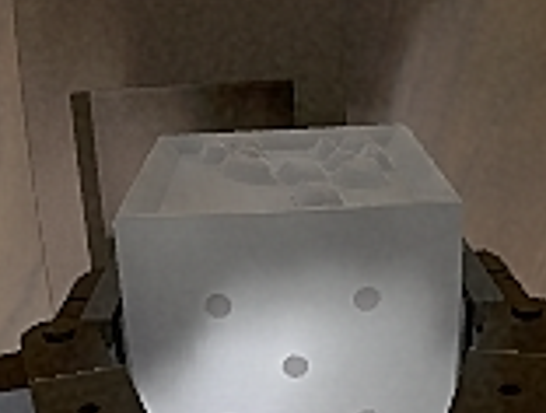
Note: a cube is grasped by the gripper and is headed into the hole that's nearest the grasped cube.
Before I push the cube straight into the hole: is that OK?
No. Shift the cube 23.6 mm left and 3.2 mm closer to the camera. Then push it straight in.
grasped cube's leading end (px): (287, 246)
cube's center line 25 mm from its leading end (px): (290, 294)
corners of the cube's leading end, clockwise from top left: (158, 135), (406, 123), (404, 343), (179, 353)
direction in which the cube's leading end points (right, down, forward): [0.00, -0.21, 0.98]

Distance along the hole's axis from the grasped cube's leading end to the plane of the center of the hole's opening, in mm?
Unclear at this size: roughly 2 to 22 mm. A closer look would settle it.
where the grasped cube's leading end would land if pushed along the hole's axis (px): (285, 217)
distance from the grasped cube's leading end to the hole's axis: 23.9 mm
